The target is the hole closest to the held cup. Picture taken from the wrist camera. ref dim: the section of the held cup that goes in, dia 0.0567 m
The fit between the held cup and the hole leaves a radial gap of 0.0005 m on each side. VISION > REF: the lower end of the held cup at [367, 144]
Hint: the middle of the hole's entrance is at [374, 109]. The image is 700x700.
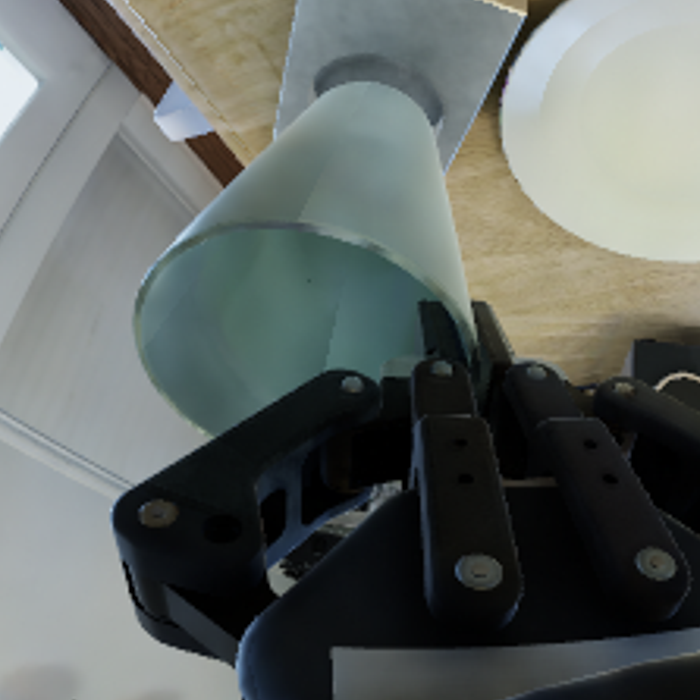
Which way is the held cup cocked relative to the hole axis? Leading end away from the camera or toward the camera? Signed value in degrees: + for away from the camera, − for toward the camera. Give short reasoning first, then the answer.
If it were straight, the held cup would be seen about 45° from end-on
It's seen about 26° from end-on
Its tail end leans 45 - 26 = 19° toward the camera, so its leading end points away from the camera
Final answer: +19
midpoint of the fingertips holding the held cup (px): [451, 331]
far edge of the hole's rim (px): [361, 154]
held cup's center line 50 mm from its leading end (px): [348, 207]
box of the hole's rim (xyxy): [307, 54, 443, 158]
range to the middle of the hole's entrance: 27.0 cm
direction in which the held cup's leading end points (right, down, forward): [0.16, -0.67, 0.73]
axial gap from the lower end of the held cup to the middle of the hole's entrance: 20.0 mm
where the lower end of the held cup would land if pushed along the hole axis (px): [376, 112]
